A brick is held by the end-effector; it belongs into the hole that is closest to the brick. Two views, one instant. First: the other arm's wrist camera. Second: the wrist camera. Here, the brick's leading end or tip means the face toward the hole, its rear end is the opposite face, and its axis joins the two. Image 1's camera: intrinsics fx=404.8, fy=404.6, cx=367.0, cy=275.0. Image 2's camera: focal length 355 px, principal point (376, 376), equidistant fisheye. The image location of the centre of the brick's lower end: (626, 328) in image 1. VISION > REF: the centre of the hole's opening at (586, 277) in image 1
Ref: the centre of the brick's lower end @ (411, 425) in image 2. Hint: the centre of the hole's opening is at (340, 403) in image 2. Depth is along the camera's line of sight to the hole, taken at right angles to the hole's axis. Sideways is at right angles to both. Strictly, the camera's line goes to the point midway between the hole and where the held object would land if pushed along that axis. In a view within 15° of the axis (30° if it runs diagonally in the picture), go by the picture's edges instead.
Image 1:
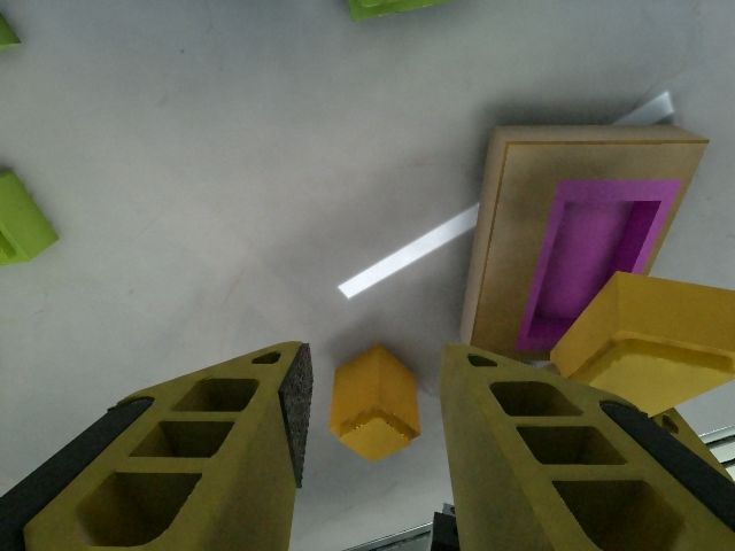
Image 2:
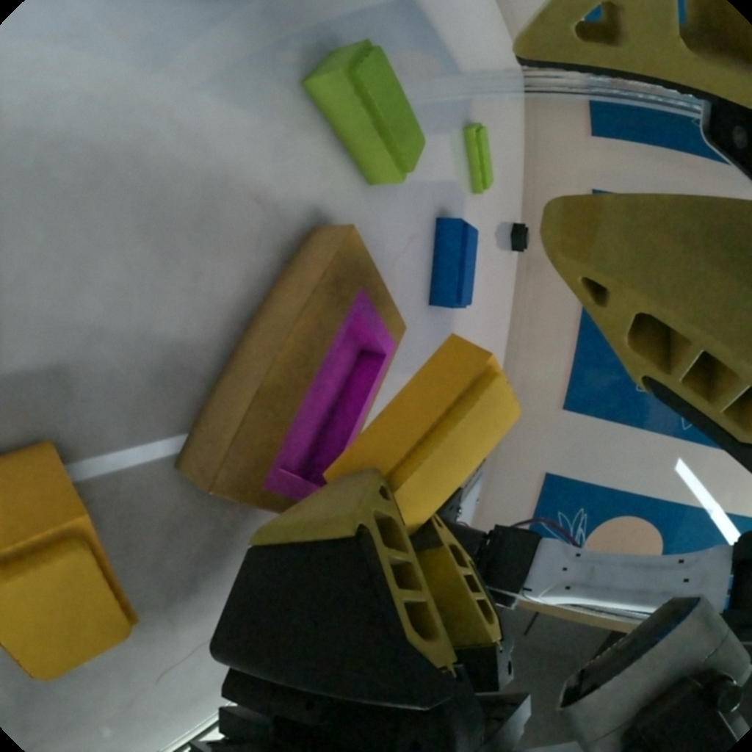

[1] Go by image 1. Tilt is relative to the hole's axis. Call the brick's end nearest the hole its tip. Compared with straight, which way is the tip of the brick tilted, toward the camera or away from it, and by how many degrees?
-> Toward the camera, 8°

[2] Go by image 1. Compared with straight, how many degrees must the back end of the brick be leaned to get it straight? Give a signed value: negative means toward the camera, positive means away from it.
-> -8°

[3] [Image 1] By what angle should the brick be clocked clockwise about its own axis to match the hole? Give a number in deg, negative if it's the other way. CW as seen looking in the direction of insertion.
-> 1

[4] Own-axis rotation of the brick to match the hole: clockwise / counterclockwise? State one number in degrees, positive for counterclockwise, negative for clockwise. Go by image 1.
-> -1

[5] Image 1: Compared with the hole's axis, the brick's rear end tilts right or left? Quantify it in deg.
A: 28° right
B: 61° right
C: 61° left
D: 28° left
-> D

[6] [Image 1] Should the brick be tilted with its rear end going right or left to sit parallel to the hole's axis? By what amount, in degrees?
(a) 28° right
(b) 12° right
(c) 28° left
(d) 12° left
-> a
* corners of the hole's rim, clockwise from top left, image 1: (565, 201), (662, 200), (603, 338), (526, 338)
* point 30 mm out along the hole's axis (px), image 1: (624, 326)
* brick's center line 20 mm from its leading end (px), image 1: (629, 384)
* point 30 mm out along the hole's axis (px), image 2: (408, 423)
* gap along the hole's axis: 31 mm
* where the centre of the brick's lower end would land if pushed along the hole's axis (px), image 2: (340, 404)
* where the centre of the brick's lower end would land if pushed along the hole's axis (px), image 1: (587, 277)
